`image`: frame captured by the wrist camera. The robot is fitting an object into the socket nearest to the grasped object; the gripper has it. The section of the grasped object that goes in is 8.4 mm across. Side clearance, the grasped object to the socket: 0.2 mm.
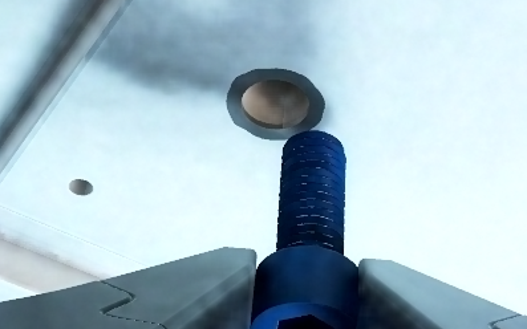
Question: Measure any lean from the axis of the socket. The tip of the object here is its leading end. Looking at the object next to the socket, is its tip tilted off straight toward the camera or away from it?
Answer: Its tip is tilted off toward the camera.
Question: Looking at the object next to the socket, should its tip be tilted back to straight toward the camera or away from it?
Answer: Its tip should be tilted back away from the camera.
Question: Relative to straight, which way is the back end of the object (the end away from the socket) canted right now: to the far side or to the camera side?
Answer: Far side
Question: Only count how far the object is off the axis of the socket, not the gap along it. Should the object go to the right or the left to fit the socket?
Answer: It should go to the left.
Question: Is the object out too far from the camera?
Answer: Yes
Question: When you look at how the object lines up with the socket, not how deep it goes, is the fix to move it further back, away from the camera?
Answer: No
